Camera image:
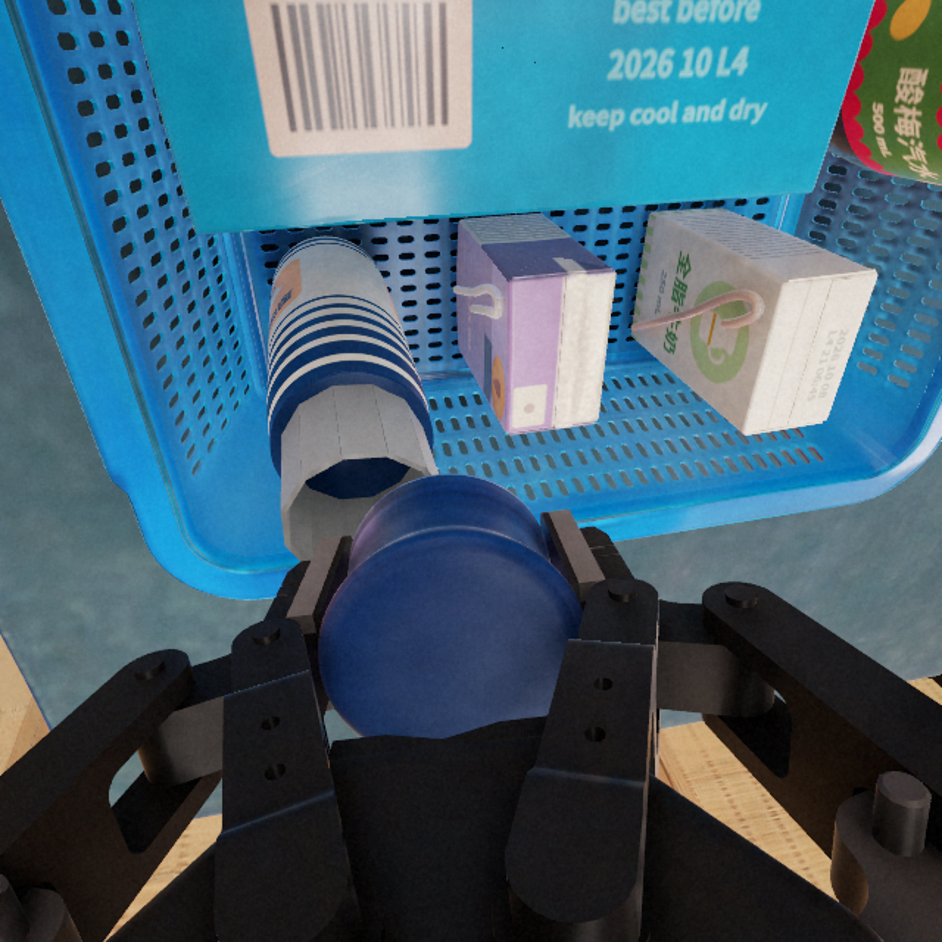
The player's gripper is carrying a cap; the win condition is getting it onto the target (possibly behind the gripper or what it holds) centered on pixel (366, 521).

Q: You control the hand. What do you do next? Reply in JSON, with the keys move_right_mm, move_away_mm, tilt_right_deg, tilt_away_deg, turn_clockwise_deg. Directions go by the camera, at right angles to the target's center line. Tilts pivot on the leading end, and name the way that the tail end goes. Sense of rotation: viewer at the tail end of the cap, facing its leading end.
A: {"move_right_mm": -16.9, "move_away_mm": -7.1, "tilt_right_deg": 7, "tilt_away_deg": 17, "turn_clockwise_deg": 0}
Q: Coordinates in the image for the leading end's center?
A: [449, 567]
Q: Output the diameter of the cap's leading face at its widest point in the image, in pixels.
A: 199
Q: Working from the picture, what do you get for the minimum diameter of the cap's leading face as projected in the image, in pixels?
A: 178
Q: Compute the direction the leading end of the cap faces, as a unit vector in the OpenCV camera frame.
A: [-0.06, -0.32, 0.95]
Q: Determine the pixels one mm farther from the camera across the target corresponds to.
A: 3.2
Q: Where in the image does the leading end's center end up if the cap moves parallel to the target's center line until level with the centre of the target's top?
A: [437, 527]
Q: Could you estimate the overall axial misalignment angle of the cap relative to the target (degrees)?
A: 19
